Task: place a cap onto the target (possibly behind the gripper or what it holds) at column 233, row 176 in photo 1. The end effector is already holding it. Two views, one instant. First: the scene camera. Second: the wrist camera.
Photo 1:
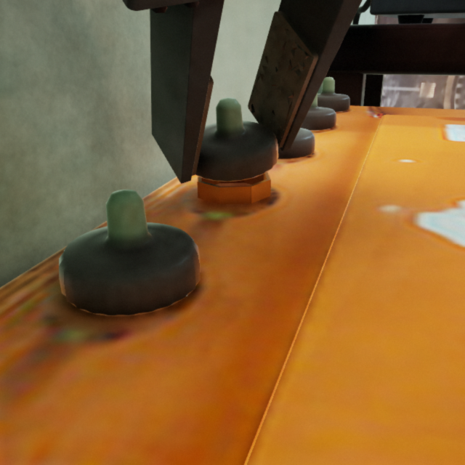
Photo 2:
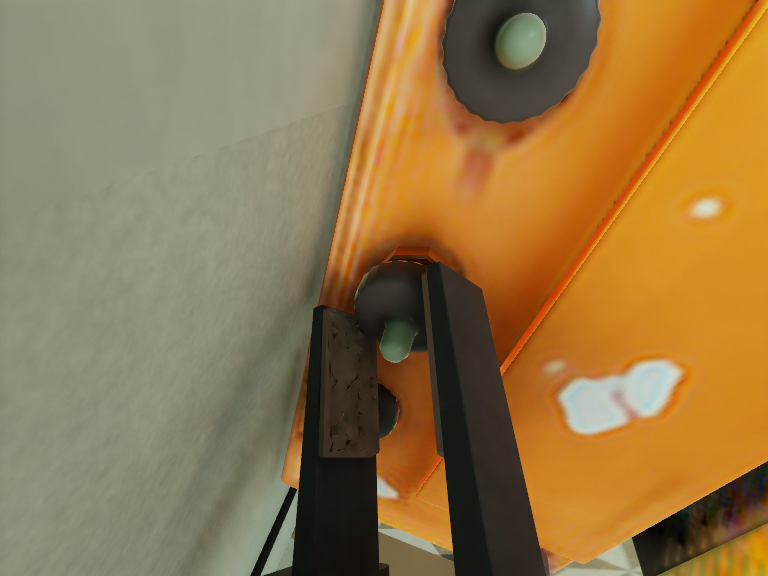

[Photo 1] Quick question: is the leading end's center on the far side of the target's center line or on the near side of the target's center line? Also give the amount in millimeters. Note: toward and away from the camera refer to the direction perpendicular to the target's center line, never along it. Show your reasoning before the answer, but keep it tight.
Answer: Photo 1: leading end at [232, 161], target at [233, 176]
Photo 2: leading end at [409, 299], target at [413, 290]
Let g be the gap along the axis, d the offset away from photo 1's camera, and s the offset to the right in photo 1
s ≈ -0.3 mm
In photo 1 it looks 5.9 mm out along the axis: 0.96 g + 0.28 d = 5.9
In photo 2 it looks 3.3 mm out along the axis: 0.56 g - 0.8 d - 0.21 s = 3.3
Solving: g = 6.1 mm, d = 0.2 mm
=> 0.2 mm to the far side

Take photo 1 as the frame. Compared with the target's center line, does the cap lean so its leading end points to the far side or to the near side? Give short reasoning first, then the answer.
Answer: If it were straight, the cap would be seen about 76° from end-on
It's seen about 65° from end-on
Its rear end leans 76 - 65 = 11° to the near side, so its leading end points to the far side
=> Far side

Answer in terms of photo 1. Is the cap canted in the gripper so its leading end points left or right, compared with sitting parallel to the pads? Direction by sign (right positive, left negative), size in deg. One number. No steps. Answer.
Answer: 0

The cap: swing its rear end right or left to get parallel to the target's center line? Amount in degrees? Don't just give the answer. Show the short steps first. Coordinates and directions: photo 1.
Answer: Leading end at [232, 161]
20 mm back along its center line: [228, 111]
If it were straight, that would be at [231, 109]
The difference has a component of 2.9 px left
At about 2.69 px/mm, that's 2.9 / 2.69 = 1.1 mm
Its rear end leans asin(1.1 / 20) = 3° that way, so its leading end points right
=> 3 degrees right

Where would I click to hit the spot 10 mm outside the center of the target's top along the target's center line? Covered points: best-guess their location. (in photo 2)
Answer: [408, 306]

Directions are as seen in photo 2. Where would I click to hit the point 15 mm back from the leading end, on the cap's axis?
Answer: [399, 332]

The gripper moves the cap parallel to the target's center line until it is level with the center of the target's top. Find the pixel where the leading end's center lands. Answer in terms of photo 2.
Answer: [412, 290]

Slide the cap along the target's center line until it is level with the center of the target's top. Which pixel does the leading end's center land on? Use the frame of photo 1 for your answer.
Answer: [232, 176]

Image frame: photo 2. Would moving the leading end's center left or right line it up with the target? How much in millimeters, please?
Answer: 0.3 mm right
